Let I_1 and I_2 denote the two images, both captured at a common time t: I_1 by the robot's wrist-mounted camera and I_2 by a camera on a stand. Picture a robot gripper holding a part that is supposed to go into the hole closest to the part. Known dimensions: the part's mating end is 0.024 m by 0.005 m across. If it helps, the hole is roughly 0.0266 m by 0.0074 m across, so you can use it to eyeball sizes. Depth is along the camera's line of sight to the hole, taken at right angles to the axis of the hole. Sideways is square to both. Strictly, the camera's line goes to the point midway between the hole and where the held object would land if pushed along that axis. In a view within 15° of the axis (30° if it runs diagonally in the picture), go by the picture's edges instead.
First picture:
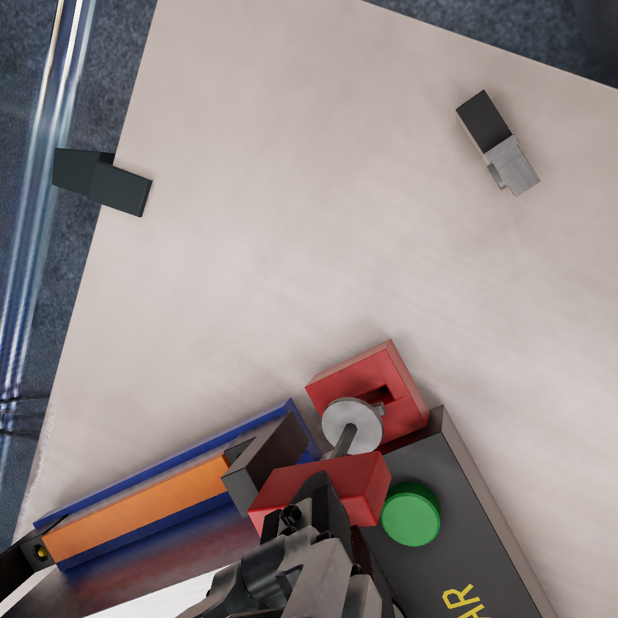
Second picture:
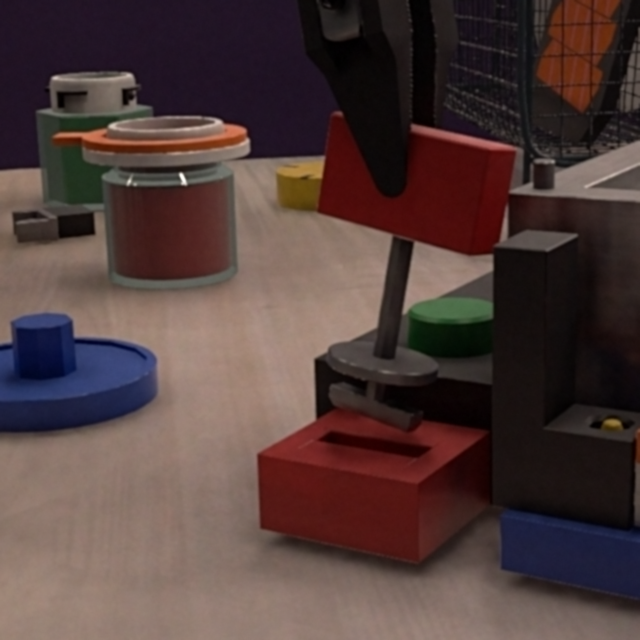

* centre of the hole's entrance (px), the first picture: (363, 404)
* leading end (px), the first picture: (360, 409)
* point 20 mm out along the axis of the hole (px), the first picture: (354, 421)
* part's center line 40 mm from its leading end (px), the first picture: (333, 465)
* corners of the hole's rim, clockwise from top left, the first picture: (333, 408), (385, 384), (394, 400), (341, 423)
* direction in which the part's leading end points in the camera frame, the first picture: [0.33, -0.35, 0.88]
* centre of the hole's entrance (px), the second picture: (372, 443)
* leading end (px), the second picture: (373, 418)
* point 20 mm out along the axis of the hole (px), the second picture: (371, 361)
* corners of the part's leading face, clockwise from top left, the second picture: (328, 404), (340, 402), (419, 432), (408, 435)
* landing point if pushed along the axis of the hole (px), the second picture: (373, 443)
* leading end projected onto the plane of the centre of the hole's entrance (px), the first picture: (362, 404)

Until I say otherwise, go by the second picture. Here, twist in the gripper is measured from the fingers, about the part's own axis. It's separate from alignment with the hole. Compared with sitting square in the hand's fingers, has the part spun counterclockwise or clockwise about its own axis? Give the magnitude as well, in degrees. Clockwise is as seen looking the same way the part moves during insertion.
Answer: clockwise, 7°

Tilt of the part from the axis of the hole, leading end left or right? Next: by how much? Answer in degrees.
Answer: left, 10°

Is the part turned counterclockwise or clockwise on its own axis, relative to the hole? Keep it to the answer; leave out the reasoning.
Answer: clockwise

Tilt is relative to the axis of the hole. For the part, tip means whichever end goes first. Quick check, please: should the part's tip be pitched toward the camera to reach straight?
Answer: No

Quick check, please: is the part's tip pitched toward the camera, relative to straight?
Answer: Yes

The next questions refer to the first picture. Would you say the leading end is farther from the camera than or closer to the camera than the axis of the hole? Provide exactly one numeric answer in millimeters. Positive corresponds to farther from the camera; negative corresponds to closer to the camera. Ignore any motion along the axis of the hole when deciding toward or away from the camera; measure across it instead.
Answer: 0.2
